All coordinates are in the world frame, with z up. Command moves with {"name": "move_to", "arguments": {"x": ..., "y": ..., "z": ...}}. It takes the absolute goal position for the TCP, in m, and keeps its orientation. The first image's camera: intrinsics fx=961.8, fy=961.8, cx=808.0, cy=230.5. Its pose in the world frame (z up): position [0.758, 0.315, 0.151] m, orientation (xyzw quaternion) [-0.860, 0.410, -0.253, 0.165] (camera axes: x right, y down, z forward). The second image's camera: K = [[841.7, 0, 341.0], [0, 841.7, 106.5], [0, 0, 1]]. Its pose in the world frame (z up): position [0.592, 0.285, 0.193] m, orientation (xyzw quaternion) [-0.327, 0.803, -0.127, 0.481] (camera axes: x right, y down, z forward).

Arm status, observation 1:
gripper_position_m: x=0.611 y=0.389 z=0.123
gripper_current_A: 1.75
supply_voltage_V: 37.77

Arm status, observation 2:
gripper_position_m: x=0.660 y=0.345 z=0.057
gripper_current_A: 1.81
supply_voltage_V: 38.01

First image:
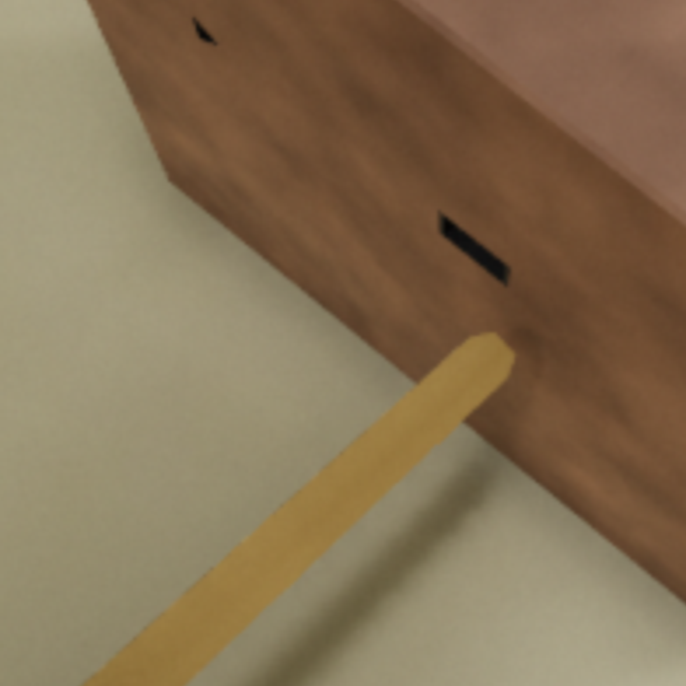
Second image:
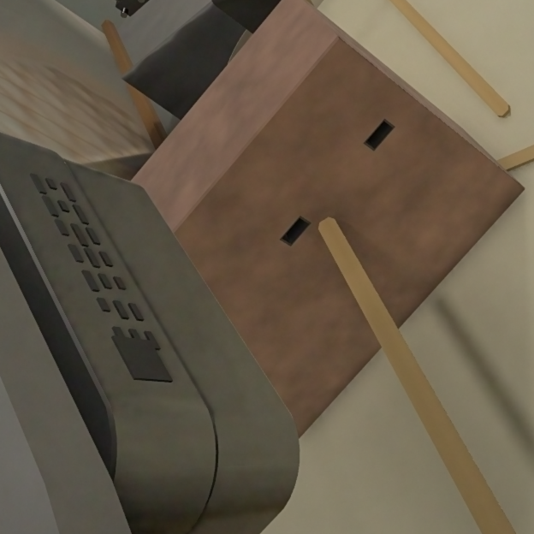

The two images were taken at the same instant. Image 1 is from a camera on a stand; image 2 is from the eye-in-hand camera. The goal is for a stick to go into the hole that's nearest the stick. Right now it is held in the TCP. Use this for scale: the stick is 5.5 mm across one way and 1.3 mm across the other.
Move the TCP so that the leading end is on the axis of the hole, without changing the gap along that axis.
{"name": "move_to", "arguments": {"x": 0.660, "y": 0.354, "z": 0.059}}

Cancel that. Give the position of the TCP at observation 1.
x=0.611 y=0.389 z=0.123

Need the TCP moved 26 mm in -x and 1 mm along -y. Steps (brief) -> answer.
Now at x=0.660 y=0.345 z=0.057
Move by x=-0.026 y=-0.001 z=0.000
x: 0.660 - 0.026 = 0.634
y: 0.345 - 0.001 = 0.344
z: 0.057 + 0.000 = 0.057
Answer: {"name": "move_to", "arguments": {"x": 0.634, "y": 0.344, "z": 0.057}}
